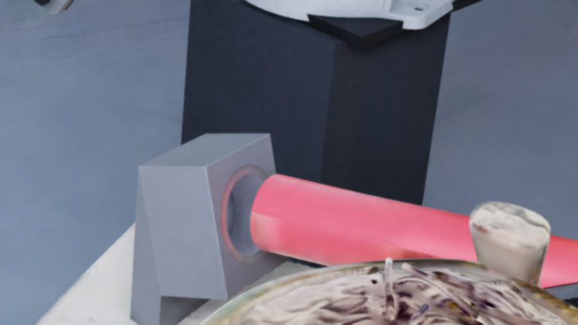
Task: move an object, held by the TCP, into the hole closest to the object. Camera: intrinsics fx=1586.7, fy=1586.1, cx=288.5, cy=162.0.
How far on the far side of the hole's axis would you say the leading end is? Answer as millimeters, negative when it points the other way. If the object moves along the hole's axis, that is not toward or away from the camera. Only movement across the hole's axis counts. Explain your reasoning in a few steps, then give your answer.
Leading end at (268, 211), hole at (249, 214)
Gap along the axis ≈ 8.7 mm
Pushed straight in, it lands at (253, 211)
Its miss has a component of 4.0 px further from the camera
Scale that way ≈ 1.17 px/mm
Offset = 4.0 / 1.17 = 3.4 mm
=> +3.4

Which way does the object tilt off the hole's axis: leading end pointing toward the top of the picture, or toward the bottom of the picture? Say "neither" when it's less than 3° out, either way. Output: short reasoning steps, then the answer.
Leading end at (268, 211)
50 mm back along its center line: (363, 233)
If it were straight, that would be at (361, 214)
The difference has a component of 18.7 px toward the bottom of the picture
At about 2.2 px/mm, that's 18.7 / 2.2 = 8.5 mm
Its back end leans asin(8.5 / 50) = 10° that way, so its leading end points toward the top of the picture
=> up

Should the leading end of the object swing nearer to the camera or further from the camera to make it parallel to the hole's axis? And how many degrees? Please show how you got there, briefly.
If it were straight, the object would be seen about 57° from end-on
It's seen about 62° from end-on
Its back end leans 62 - 57 = 5° further from the camera, so its leading end points nearer to the camera
=> 5° further

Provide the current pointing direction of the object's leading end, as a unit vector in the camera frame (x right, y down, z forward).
[-0.87, -0.18, 0.46]

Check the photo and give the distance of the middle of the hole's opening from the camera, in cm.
75.0 cm

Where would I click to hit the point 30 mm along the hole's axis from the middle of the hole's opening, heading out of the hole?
(303, 216)

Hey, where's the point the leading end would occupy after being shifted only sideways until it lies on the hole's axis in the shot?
(264, 215)

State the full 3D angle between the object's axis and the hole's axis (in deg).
11
